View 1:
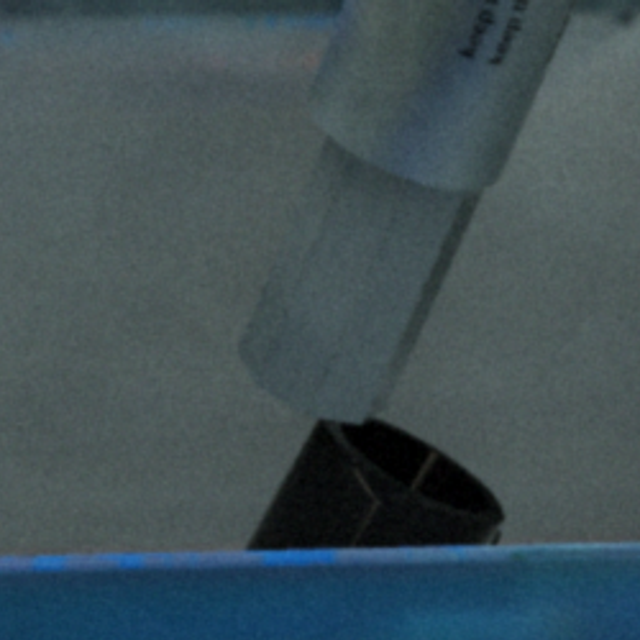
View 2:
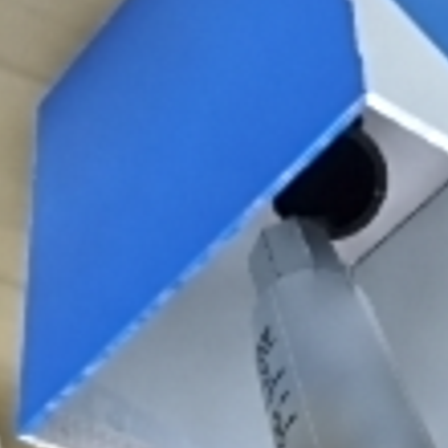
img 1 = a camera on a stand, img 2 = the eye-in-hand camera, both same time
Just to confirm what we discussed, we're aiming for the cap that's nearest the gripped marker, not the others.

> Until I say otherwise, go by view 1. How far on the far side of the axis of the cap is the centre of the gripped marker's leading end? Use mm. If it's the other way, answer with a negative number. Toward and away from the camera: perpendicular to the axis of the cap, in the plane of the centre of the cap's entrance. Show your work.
Leading end at (312,378), cap at (414,465)
Gap along the axis ≈ 4.5 mm
Pushed straight in, it lands at (291,415)
Its miss has a component of 19.4 px closer to the camera
Scale that way ≈ 2.5 px/mm
Offset = 19.4 / 2.5 = 7.8 mm
Final answer: -7.8
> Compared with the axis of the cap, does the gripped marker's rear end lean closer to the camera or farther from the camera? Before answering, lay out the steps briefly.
If it were straight, the gripped marker would be seen about 75° from end-on
It's seen about 63° from end-on
Its rear end leans 75 - 63 = 12° closer to the camera, so its leading end points farther from the camera
Final answer: closer
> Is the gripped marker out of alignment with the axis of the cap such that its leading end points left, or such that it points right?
right
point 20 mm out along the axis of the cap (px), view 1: (509,303)
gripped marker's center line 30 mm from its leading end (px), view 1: (419,129)
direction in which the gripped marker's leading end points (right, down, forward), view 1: [-0.38, 0.79, 0.48]
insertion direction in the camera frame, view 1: [-0.50, 0.82, 0.27]
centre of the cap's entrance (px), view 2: (328,181)
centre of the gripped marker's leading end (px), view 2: (291,259)
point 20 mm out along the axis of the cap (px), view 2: (342,186)
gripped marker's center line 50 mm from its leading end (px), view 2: (331,370)
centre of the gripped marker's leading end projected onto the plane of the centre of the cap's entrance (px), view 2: (289,256)
